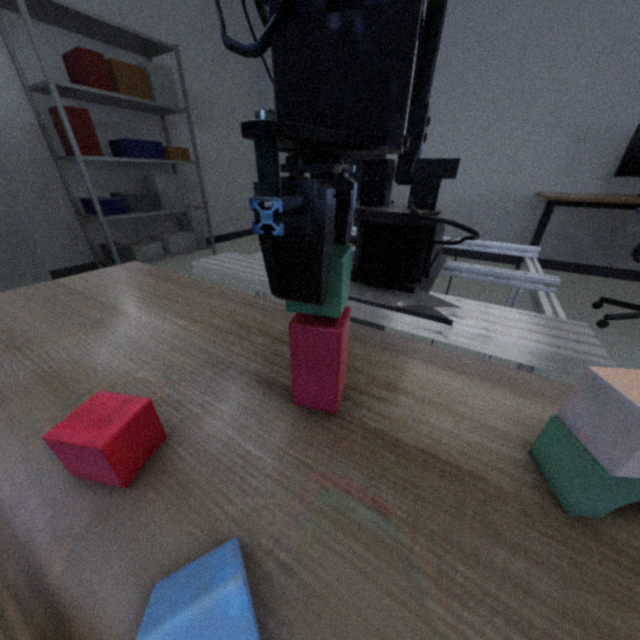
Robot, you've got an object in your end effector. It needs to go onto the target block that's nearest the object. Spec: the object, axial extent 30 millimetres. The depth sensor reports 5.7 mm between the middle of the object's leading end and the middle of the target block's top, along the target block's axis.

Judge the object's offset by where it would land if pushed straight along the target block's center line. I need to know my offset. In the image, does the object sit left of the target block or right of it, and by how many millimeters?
Left of it, 1.3 mm
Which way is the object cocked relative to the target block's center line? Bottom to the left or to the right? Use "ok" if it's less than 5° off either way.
ok
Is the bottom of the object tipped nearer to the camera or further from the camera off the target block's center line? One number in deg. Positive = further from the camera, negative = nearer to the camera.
1
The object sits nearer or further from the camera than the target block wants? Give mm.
Further, 2.3 mm.
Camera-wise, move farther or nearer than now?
Nearer
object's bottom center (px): (319, 303)
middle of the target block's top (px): (321, 314)
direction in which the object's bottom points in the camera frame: [-0.01, 0.87, 0.50]
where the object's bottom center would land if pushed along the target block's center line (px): (319, 312)
